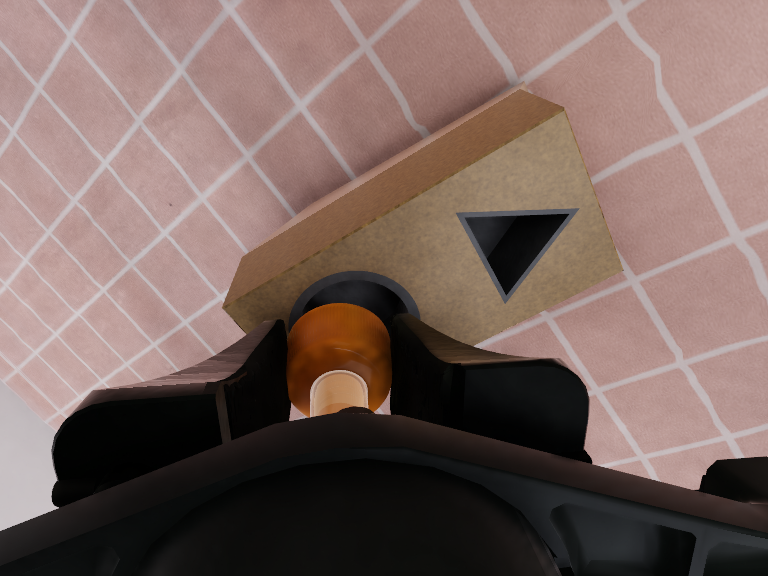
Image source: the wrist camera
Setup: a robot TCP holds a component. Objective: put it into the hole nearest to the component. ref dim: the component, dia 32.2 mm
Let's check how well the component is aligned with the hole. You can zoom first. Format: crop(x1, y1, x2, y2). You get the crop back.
crop(220, 230, 500, 510)
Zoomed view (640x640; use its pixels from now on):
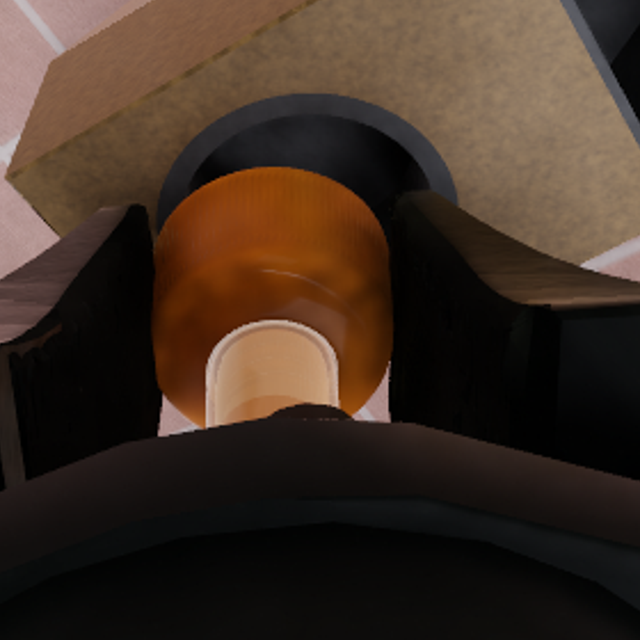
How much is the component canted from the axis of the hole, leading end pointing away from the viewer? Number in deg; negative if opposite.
3
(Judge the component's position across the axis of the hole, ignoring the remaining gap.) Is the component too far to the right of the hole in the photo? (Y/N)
N
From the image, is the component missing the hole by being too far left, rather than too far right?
Yes
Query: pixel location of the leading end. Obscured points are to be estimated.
(272, 264)
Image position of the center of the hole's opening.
(309, 226)
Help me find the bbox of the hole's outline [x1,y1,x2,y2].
[180, 114, 436, 326]
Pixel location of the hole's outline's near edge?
(307, 114)
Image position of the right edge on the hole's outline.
(436, 222)
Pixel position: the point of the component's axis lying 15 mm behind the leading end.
(271, 332)
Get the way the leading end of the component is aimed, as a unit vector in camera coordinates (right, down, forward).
[-0.08, -0.46, 0.89]
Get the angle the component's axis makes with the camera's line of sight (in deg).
34°
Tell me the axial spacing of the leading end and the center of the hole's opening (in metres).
0.0093 m
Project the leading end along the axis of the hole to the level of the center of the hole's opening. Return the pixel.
(272, 226)
